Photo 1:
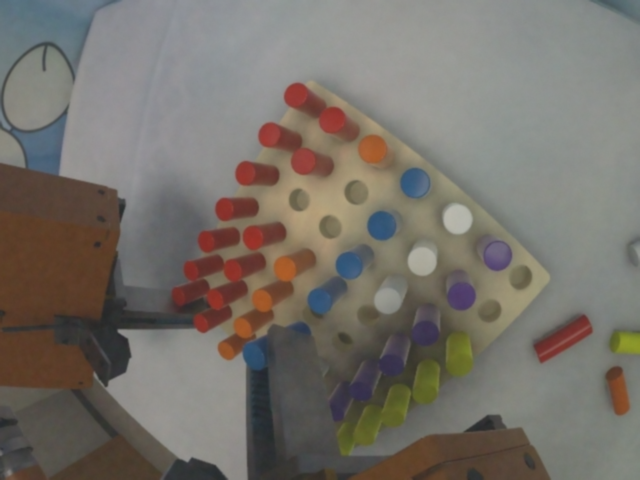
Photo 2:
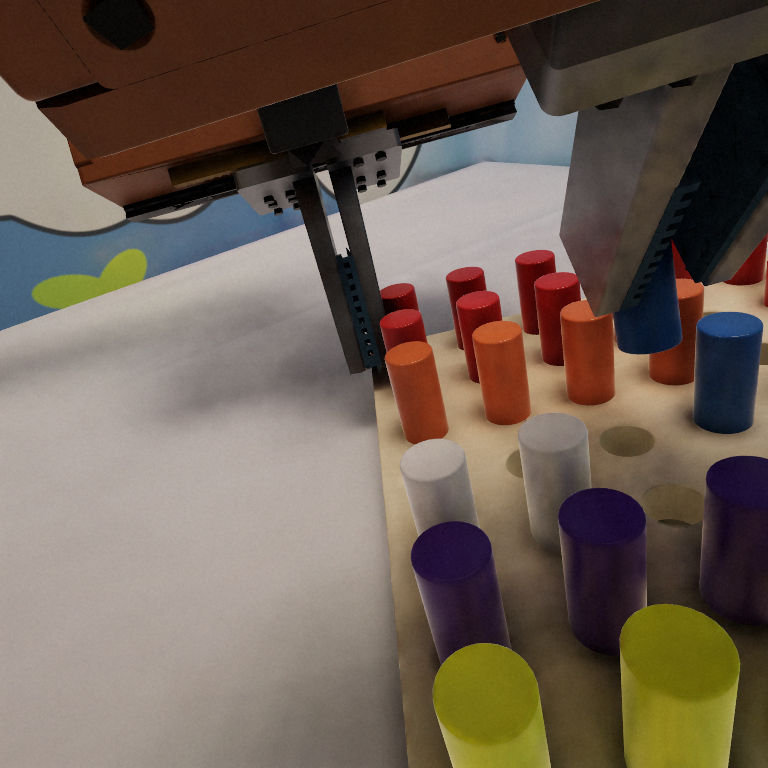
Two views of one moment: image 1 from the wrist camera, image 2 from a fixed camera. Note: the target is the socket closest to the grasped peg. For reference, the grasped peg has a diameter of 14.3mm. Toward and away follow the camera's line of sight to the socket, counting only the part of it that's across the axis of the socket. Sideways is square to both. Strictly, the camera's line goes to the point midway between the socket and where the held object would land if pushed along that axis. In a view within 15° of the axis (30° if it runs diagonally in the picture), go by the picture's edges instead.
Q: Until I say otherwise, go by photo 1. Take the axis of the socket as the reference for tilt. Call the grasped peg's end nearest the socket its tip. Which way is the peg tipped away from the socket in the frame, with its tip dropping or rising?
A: dropping
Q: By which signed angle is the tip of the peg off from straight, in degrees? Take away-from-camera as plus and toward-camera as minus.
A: -4°
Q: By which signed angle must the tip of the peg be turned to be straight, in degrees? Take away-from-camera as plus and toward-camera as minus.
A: +4°
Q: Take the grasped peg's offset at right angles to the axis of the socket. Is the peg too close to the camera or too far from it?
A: Too close
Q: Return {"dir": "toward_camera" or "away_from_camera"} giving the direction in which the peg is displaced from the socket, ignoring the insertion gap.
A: {"dir": "toward_camera"}
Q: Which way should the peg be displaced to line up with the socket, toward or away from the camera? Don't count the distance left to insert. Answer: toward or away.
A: away
